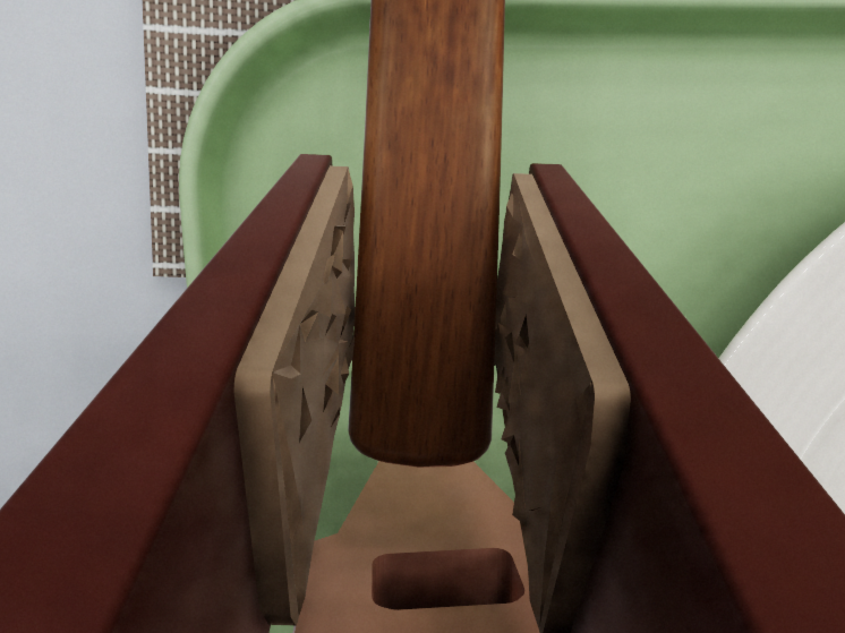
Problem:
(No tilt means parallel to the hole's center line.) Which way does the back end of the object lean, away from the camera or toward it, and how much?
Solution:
Away from the camera, 5 degrees.
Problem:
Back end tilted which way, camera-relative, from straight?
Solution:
Away from the camera.
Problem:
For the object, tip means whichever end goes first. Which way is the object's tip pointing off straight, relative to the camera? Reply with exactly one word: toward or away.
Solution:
toward
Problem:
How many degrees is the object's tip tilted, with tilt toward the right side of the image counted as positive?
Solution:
-3°
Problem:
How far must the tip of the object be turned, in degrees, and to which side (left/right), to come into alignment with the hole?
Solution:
3 degrees, right
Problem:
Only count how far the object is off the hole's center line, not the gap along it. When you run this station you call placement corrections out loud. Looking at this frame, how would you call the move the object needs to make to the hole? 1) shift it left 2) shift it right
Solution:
2
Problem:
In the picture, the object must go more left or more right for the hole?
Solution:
More right
